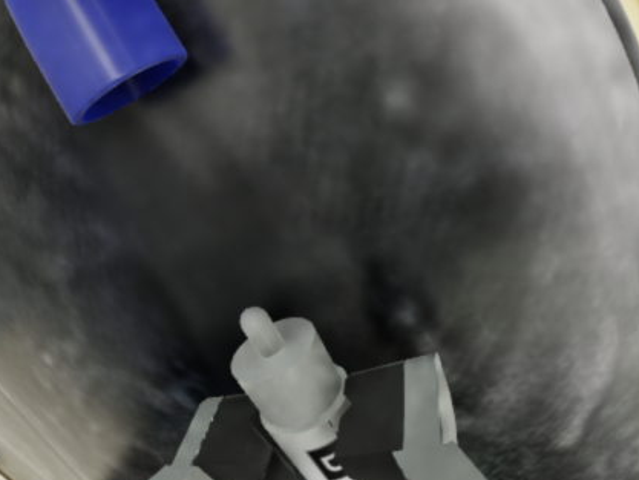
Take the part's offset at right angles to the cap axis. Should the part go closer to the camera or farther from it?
Farther
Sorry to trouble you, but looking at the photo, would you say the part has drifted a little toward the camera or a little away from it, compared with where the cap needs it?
toward
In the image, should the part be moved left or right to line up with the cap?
Right
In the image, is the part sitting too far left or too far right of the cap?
Left
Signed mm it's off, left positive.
2 mm
